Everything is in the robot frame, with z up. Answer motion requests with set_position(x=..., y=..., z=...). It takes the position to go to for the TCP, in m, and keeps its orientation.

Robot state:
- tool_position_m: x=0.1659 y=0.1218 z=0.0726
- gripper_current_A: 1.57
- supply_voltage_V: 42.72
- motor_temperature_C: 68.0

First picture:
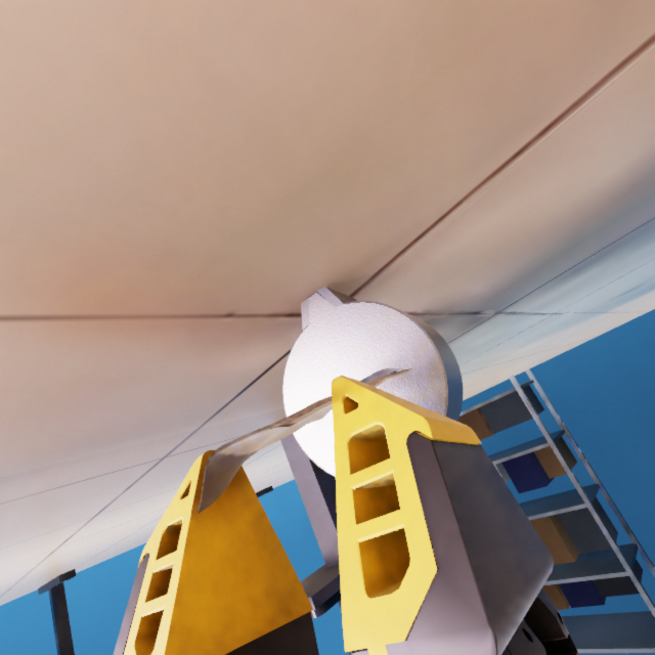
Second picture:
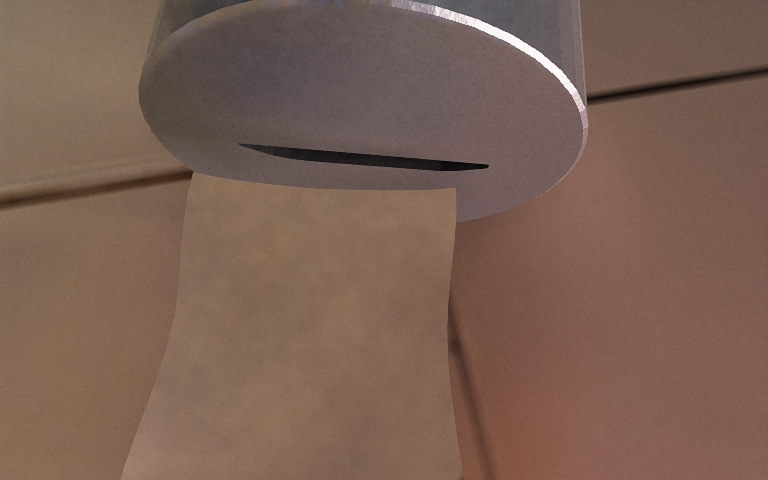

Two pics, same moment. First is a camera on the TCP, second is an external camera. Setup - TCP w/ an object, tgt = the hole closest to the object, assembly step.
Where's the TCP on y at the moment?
0.1218 m
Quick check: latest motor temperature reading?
68.0 C
